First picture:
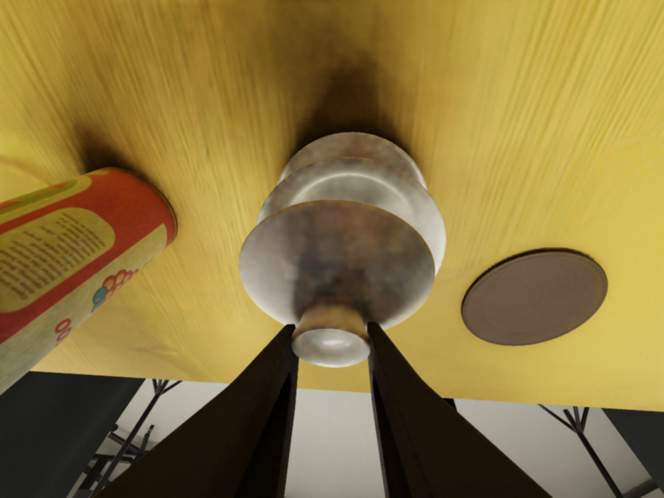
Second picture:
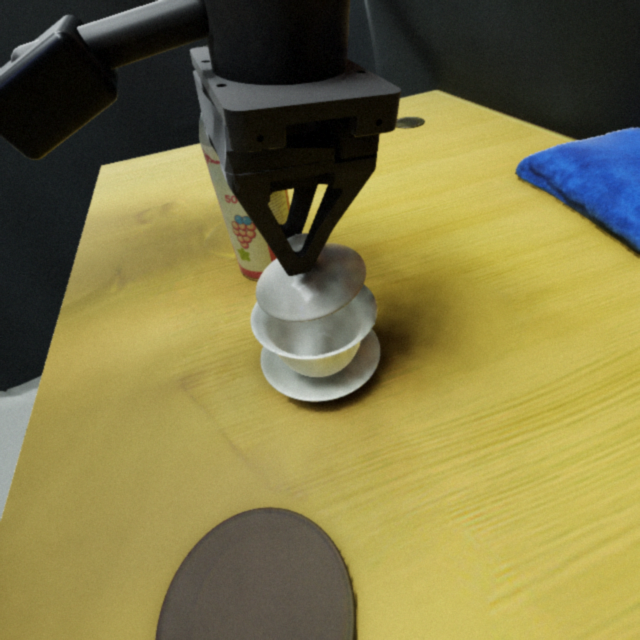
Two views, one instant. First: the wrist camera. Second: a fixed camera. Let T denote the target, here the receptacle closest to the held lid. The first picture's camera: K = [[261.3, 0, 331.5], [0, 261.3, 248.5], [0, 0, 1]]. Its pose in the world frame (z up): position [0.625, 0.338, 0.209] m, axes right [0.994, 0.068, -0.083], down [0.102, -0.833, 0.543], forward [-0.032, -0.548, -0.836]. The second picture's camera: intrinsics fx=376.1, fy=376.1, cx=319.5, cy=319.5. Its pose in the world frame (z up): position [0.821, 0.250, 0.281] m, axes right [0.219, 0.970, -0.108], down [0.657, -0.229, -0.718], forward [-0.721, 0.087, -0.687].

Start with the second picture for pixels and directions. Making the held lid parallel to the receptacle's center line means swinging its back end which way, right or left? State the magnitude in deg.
8° right

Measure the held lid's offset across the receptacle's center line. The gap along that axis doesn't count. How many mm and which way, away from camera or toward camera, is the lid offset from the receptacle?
4.7 mm away from the camera.

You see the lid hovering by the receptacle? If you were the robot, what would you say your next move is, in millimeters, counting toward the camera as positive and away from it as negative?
+4.7 mm

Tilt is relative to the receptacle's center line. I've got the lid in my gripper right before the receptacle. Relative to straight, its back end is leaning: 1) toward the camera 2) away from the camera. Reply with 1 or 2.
1

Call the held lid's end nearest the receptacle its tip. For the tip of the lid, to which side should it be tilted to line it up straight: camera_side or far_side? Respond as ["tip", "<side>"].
["tip", "camera_side"]

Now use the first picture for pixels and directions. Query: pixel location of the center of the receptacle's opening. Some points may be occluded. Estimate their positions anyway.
(348, 253)

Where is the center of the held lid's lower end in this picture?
(335, 280)

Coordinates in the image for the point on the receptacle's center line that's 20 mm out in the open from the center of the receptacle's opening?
(346, 281)

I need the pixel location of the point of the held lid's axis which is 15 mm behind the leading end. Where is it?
(332, 312)

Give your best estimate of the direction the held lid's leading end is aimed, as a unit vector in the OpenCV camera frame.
[0.06, -0.66, 0.75]

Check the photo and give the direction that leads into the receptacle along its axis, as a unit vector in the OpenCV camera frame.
[0.08, -0.54, 0.84]

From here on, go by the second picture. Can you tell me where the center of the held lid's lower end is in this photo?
(310, 280)

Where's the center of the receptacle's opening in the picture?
(313, 310)

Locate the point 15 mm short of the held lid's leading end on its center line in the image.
(304, 262)

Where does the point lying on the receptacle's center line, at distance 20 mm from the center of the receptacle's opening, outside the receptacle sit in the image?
(309, 287)

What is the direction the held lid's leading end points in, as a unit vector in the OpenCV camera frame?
[0.23, 0.66, 0.72]

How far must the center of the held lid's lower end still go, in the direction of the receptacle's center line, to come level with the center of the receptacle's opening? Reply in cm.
2.23 cm

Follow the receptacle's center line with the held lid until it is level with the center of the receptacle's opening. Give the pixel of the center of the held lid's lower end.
(314, 305)

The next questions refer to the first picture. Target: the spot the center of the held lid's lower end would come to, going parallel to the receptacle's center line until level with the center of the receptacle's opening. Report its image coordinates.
(338, 250)

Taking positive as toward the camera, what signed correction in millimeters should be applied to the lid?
-1.6 mm

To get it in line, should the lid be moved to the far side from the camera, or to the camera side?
To the far side from the camera, 1.6 mm.

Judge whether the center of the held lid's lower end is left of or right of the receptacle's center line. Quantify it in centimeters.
0.45 cm left

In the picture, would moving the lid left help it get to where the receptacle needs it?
No
